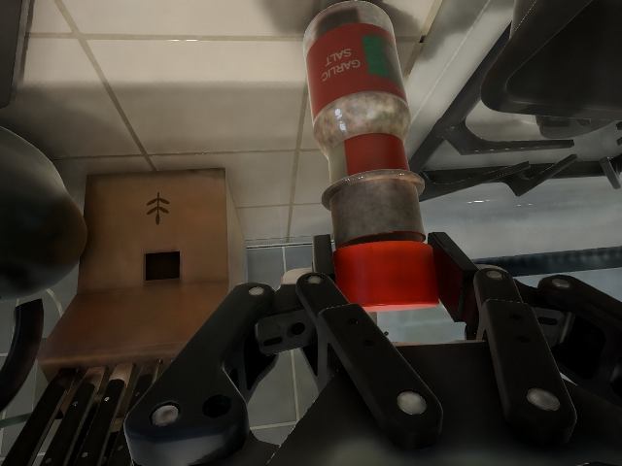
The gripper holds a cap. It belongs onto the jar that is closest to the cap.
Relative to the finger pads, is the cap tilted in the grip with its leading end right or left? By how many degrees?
1° left
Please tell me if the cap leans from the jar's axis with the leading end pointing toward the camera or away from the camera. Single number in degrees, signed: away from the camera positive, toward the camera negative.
-2
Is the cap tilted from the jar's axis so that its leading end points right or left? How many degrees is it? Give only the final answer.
4° right
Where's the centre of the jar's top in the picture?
(380, 245)
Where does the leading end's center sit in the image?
(380, 252)
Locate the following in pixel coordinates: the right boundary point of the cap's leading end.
(432, 248)
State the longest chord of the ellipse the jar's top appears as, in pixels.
91
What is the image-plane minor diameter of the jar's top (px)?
23
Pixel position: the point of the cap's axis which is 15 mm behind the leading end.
(383, 287)
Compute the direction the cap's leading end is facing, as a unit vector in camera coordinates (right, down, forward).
[-0.04, -0.97, 0.26]
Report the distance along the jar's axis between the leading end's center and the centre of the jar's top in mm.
2.4 mm
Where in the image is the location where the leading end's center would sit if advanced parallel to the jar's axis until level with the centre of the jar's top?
(379, 246)
